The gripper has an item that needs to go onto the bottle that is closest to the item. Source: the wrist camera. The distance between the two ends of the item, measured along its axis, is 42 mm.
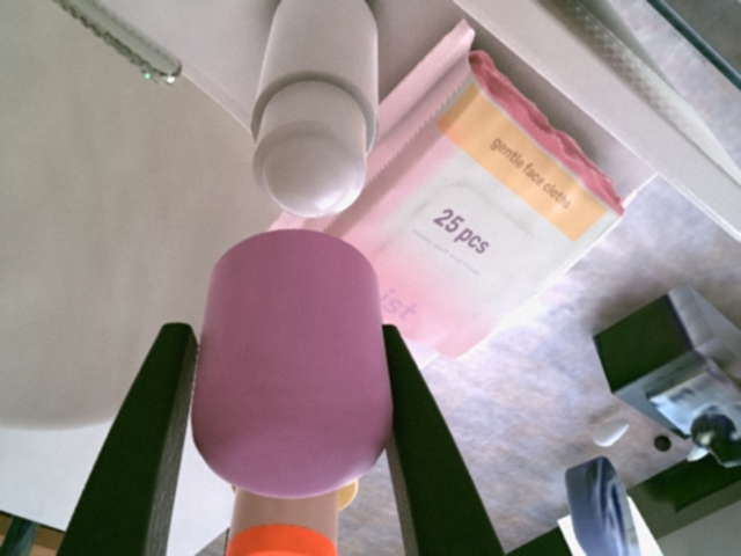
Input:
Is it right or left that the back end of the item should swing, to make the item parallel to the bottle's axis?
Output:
Left
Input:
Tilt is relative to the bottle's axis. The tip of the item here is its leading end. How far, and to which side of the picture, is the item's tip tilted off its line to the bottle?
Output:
4° to the left
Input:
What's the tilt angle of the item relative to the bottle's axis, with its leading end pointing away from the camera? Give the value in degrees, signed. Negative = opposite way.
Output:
-1
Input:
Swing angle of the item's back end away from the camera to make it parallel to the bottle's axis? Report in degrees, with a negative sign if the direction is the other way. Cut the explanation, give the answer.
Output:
-1
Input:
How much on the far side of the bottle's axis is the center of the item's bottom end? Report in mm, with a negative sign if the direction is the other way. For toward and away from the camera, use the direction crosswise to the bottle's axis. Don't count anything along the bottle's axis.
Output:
0
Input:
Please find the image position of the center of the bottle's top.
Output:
(306, 195)
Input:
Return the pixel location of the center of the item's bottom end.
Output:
(294, 295)
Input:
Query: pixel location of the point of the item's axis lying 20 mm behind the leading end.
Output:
(293, 366)
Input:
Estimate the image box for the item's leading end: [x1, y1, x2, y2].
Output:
[207, 227, 380, 352]
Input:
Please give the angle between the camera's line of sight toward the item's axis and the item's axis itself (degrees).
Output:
43
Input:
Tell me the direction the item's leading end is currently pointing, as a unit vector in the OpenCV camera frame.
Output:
[-0.07, -0.67, 0.74]
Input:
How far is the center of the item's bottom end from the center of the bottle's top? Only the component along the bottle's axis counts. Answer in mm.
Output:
38 mm
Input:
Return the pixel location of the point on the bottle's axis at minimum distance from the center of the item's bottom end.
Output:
(295, 295)
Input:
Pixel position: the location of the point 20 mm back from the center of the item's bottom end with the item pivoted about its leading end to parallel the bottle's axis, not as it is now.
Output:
(286, 365)
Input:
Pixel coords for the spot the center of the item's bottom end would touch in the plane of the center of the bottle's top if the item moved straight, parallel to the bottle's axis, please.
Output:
(305, 195)
